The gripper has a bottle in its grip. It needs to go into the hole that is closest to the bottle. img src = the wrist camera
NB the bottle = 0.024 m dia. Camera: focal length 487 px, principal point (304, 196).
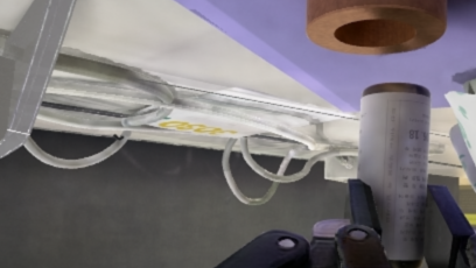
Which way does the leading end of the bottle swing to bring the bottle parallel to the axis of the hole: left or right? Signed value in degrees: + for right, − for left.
-2
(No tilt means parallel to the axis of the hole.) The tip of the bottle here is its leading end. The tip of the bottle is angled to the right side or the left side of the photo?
It is angled to the right side.
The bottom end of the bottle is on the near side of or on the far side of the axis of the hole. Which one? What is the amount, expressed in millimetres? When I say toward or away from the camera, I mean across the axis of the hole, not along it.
19.4 mm to the far side
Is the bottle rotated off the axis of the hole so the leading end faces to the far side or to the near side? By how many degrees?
0°
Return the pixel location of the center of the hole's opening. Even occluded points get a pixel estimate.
(374, 34)
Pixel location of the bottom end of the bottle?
(396, 89)
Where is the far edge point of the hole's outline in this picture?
(375, 47)
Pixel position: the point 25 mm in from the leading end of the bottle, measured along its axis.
(392, 161)
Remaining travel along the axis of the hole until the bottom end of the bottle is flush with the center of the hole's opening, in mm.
12.8 mm
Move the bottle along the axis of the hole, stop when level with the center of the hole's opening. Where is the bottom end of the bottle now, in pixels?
(397, 52)
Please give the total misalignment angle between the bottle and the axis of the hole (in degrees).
2
